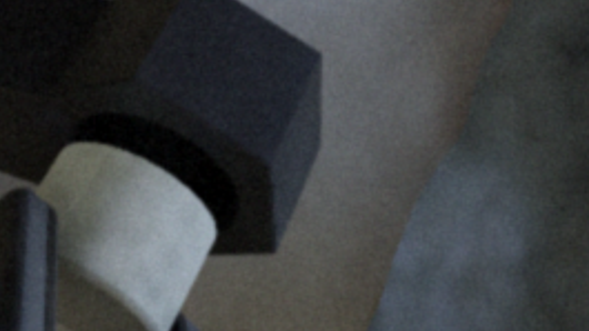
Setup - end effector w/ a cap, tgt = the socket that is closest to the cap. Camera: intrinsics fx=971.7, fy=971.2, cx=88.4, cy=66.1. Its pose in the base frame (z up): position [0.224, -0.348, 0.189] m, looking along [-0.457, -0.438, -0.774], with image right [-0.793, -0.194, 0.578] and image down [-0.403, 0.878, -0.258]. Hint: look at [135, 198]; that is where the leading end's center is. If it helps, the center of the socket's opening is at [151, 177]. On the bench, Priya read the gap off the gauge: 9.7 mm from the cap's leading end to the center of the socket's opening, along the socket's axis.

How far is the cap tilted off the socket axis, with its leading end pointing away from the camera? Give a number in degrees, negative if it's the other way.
-5.2
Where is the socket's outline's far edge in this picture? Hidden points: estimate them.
[130, 216]
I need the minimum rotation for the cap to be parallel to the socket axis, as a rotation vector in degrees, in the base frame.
[5, -2, -2]
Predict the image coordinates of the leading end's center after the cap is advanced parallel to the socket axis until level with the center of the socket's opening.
[161, 149]
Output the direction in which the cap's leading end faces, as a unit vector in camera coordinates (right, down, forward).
[0.47, -0.73, 0.49]
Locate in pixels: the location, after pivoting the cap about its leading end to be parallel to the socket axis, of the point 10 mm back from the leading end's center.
[105, 252]
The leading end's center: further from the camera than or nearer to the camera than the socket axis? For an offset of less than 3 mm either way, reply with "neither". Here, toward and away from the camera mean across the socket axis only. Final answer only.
Nearer
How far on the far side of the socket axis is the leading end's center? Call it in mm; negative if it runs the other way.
-9
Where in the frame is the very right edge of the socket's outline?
[234, 223]
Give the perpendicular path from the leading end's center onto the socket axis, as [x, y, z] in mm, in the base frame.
[-4.3, 1.5, -7.4]
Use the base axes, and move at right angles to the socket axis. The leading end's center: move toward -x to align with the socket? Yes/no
Yes
